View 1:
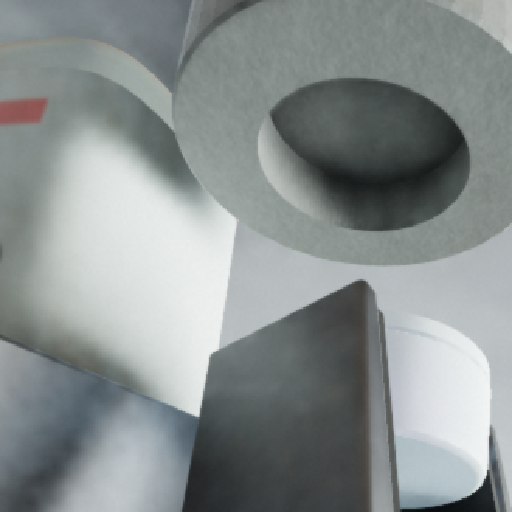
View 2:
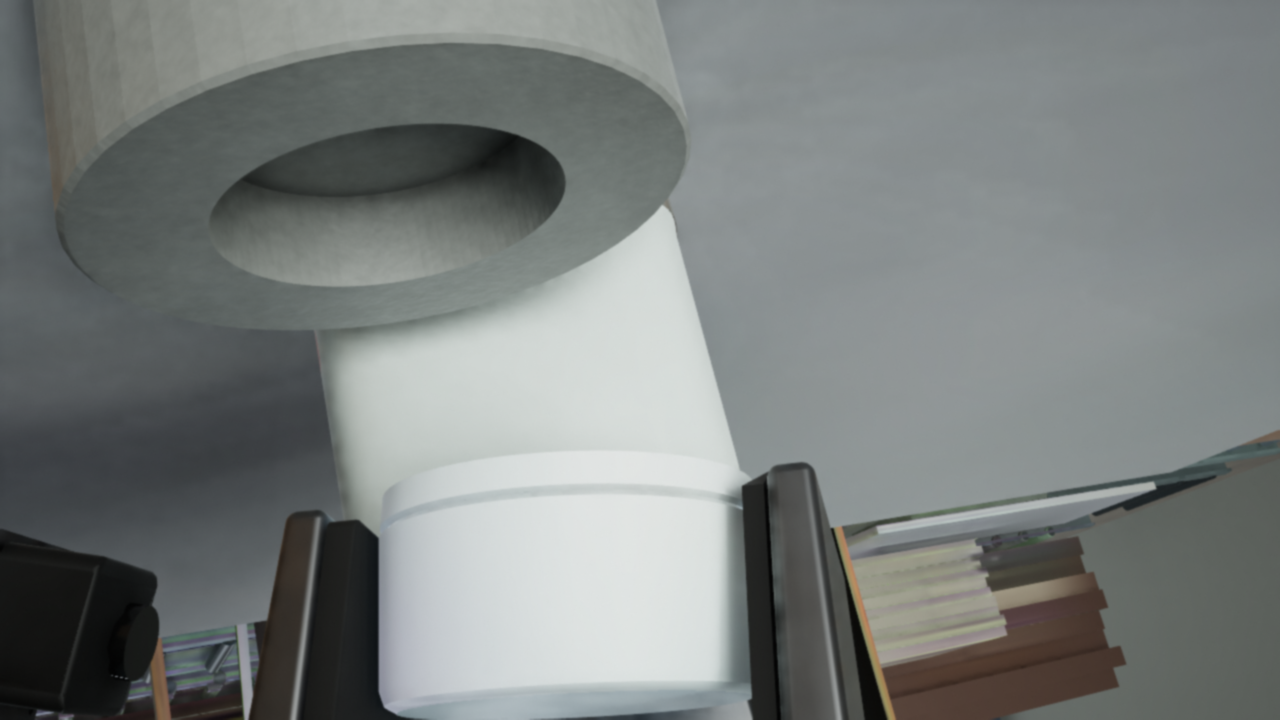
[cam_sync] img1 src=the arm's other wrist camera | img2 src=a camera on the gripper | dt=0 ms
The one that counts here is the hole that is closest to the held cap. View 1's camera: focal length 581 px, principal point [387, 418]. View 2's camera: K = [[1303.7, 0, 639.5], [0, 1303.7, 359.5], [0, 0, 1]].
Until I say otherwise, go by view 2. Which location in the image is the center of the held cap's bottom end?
[569, 497]

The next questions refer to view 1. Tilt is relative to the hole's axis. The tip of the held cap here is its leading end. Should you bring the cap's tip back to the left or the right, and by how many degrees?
The left, 3°

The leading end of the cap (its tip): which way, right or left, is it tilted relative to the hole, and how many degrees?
Right, 3°

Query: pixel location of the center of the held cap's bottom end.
[387, 372]

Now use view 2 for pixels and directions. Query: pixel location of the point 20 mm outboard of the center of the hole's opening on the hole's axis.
[424, 383]

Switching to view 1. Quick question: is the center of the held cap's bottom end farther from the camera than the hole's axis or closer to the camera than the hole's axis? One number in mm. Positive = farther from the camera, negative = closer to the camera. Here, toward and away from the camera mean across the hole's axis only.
10.5

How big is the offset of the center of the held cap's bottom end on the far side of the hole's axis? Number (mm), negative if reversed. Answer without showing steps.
10.5

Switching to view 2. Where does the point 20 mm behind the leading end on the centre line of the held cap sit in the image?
[576, 701]

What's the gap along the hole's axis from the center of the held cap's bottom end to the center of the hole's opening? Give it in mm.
36.1 mm

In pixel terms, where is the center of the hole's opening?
[392, 214]

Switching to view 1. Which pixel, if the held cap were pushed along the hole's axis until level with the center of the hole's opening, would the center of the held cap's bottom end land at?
[398, 207]

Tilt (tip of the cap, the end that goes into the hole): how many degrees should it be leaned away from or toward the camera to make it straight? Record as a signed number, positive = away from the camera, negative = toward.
-10°

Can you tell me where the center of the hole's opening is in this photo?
[364, 167]

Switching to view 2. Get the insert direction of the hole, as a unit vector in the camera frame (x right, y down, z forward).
[-0.22, -0.93, 0.29]

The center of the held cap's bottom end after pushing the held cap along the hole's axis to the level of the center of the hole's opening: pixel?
[501, 180]

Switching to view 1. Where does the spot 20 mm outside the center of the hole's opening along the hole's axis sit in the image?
[355, 261]

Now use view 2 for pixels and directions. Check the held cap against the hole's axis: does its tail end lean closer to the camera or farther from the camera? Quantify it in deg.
Closer, 1 degree

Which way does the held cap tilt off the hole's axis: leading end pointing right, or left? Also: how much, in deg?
Right, 10 degrees

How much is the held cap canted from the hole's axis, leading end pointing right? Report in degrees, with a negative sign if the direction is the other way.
10
